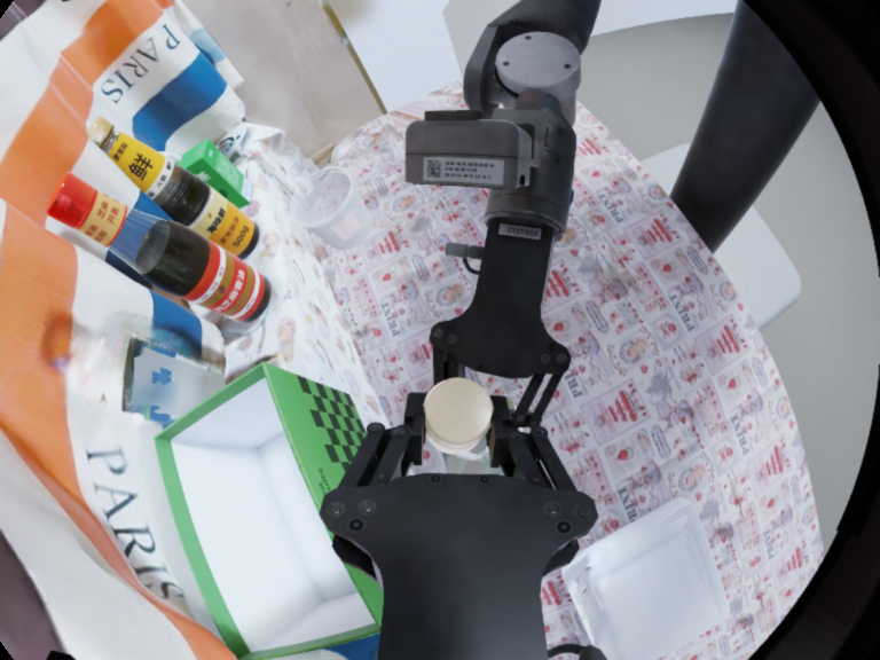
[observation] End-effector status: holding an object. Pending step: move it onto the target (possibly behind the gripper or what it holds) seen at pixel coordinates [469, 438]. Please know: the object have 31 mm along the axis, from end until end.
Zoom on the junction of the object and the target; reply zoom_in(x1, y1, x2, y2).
zoom_in(390, 380, 510, 500)
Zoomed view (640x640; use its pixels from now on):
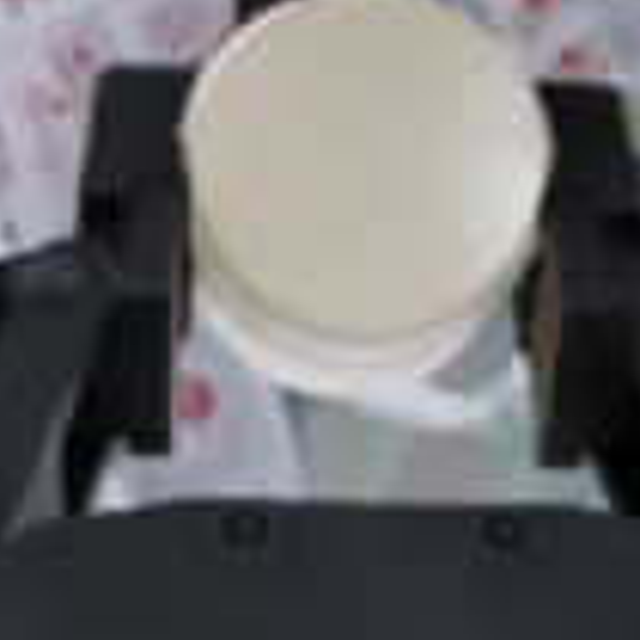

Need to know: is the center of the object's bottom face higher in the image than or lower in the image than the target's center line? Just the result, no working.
higher

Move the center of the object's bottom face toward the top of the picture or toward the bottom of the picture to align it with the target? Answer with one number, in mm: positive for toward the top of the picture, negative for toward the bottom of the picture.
-6.8

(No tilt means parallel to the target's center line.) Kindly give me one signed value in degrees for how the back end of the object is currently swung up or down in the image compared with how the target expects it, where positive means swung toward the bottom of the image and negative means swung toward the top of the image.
-11°

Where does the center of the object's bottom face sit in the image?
[346, 240]

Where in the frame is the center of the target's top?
[422, 310]

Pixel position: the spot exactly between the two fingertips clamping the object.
[356, 123]

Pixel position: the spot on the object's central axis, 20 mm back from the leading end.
[359, 190]

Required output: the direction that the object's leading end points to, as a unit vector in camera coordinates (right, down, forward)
[-0.02, 0.45, 0.89]

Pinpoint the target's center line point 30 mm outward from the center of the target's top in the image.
[361, 314]

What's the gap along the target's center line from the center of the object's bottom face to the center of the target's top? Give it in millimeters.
Hard to tell from nearly end-on: about 10 to 31 mm. A look from the side would settle it.

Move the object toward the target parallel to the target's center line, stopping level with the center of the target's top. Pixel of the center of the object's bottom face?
[374, 243]

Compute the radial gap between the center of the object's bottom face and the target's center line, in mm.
8.4

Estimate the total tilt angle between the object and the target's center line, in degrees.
19
